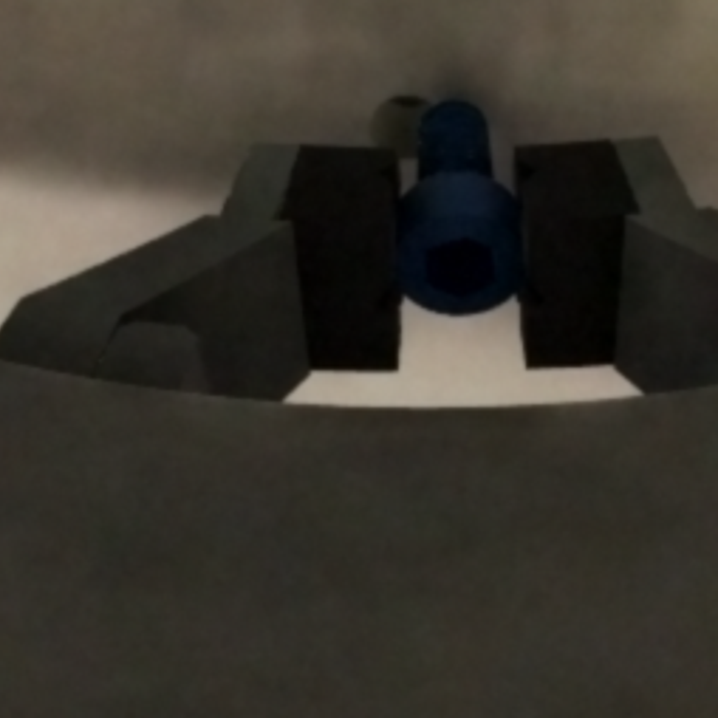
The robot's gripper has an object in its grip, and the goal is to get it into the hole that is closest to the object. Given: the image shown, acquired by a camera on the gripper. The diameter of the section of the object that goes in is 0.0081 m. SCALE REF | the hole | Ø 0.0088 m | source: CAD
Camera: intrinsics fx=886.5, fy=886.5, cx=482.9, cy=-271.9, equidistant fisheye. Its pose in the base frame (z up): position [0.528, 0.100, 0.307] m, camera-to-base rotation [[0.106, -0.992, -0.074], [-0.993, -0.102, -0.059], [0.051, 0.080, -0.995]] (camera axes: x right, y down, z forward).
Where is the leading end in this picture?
(452, 127)
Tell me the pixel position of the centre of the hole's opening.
(407, 128)
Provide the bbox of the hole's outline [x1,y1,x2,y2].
[370, 97, 444, 159]
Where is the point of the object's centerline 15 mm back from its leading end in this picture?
(456, 195)
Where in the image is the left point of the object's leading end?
(417, 127)
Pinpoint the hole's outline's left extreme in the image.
(369, 127)
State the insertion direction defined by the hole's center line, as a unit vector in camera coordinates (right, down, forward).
[-0.05, -0.08, 1.00]
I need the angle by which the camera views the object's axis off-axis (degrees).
29°
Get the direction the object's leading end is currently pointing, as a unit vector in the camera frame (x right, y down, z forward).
[-0.05, -0.06, 1.00]
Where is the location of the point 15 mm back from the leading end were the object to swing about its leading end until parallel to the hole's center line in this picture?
(455, 197)
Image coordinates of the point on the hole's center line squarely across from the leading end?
(407, 131)
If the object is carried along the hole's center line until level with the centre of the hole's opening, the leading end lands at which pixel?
(452, 124)
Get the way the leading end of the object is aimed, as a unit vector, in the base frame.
[-0.02, 0.00, -1.00]
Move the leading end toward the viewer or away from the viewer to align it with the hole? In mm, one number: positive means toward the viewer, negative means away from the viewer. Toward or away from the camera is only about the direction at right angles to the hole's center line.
-0.7
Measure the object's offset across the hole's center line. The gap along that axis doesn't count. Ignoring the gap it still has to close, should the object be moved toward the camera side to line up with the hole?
No
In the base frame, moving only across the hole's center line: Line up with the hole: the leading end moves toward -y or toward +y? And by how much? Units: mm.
+y, 5.4 mm
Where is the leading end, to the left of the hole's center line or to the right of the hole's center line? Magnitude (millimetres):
right, 5.4 mm
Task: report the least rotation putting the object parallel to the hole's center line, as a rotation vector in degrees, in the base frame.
[0, -1, 0]
